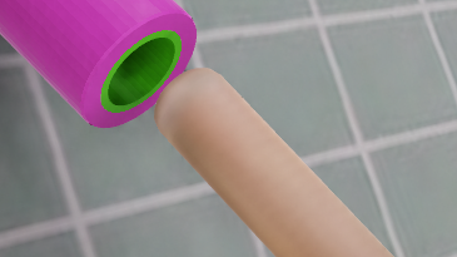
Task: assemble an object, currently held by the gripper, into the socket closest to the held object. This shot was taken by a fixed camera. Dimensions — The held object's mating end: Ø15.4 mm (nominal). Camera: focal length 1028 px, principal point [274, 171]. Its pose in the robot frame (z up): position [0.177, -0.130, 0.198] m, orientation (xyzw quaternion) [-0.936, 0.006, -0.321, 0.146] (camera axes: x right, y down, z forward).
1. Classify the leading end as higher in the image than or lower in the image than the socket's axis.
higher
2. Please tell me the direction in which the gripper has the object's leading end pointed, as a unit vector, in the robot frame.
[-0.45, 0.81, -0.37]
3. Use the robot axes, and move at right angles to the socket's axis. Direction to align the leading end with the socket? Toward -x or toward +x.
-x
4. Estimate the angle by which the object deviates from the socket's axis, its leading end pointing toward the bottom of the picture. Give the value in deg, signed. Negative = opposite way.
-2.7
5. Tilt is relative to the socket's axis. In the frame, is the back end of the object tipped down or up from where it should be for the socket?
down
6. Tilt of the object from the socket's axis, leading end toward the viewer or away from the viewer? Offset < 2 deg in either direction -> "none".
toward
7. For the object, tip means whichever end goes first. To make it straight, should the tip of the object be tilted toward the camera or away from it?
The tip should be tilted 5.7° away from the camera.
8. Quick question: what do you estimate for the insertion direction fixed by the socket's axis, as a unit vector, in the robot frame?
[-0.40, 0.79, -0.47]
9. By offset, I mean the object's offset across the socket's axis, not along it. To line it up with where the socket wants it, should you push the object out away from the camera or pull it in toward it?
Pull in
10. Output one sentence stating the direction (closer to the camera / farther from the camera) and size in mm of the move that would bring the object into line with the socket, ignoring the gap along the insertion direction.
Move it 0.8 mm closer to the camera.
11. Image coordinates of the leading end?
[176, 88]
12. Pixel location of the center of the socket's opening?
[142, 72]
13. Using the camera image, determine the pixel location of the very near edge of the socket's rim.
[126, 57]
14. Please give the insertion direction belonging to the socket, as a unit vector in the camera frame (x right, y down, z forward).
[-0.69, -0.65, 0.32]
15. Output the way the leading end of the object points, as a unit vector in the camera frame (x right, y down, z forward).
[-0.67, -0.71, 0.23]
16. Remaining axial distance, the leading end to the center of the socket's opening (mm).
7.1 mm
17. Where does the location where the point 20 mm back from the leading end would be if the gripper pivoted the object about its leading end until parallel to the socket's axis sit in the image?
[249, 159]
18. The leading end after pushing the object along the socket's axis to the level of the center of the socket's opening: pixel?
[151, 65]
